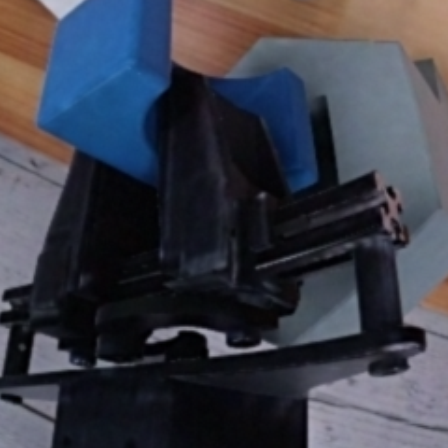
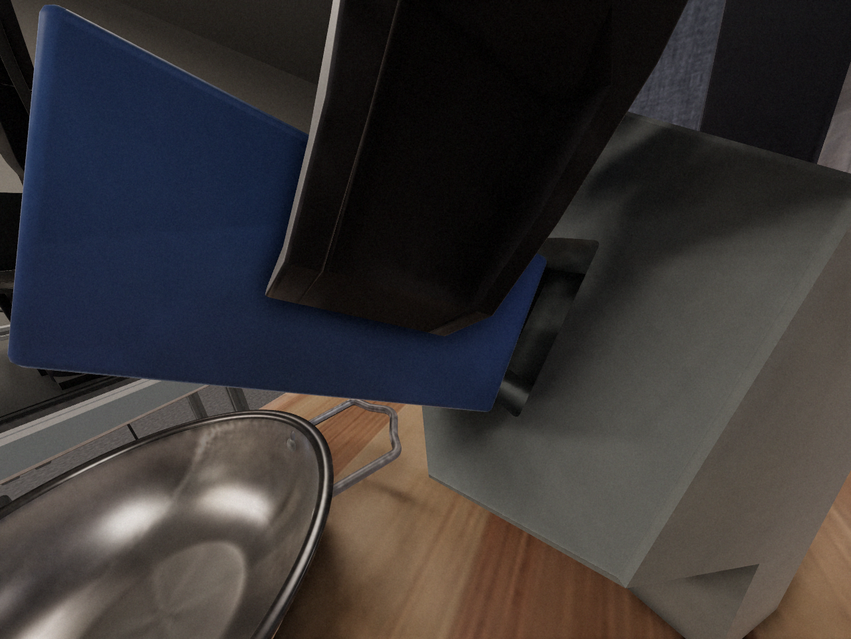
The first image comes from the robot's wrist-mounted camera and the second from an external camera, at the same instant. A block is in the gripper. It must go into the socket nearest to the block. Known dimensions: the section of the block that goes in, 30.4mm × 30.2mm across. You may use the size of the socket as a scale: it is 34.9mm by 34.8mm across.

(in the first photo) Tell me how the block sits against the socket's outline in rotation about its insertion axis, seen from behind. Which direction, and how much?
Counterclockwise, 2.0 degrees
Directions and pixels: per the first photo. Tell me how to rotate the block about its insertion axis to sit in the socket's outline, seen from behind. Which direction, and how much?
Clockwise, 2.0 degrees
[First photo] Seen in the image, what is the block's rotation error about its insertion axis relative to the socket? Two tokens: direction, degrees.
anticlockwise 2.0
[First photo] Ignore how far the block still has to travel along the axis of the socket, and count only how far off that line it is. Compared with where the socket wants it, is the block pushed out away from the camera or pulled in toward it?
Pushed out
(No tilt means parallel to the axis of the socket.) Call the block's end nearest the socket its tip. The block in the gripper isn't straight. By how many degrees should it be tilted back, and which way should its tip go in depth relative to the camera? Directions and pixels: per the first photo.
4.5°, tip away from the camera
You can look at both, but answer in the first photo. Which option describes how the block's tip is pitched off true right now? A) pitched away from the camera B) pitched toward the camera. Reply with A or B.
B
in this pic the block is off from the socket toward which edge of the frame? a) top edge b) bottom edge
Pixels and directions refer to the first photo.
a
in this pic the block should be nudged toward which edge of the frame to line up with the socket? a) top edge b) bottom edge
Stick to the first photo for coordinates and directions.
b
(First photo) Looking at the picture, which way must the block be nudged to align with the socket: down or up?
Down
